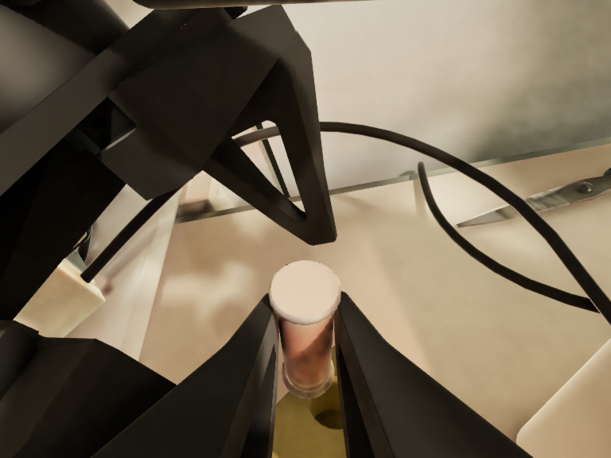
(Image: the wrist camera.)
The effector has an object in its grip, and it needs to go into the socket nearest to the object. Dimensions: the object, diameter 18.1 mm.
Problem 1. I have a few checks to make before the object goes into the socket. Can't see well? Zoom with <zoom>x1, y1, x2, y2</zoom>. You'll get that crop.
<zoom>150, 148, 460, 458</zoom>
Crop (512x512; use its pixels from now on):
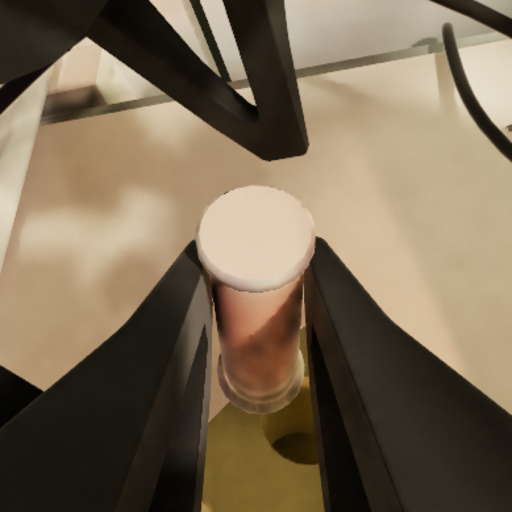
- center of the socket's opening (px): (306, 418)
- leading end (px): (260, 370)
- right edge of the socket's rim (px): (353, 421)
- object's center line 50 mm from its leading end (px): (255, 240)
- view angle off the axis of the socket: 28°
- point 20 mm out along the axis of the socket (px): (311, 368)
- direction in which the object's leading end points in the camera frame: [0.02, 0.67, 0.74]
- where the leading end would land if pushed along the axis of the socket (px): (260, 408)
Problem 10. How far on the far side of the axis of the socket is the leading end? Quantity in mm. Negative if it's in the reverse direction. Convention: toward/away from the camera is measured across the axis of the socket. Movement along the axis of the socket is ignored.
1.4
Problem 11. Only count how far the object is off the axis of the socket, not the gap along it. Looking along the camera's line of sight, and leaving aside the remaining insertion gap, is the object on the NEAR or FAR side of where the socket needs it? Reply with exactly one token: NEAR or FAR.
FAR
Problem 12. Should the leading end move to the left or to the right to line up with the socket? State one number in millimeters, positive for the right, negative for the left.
10.4
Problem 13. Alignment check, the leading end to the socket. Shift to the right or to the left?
right
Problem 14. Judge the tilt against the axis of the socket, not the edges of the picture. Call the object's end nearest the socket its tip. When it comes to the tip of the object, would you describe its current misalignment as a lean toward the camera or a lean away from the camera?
Away
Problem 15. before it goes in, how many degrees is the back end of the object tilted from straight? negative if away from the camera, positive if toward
+9°
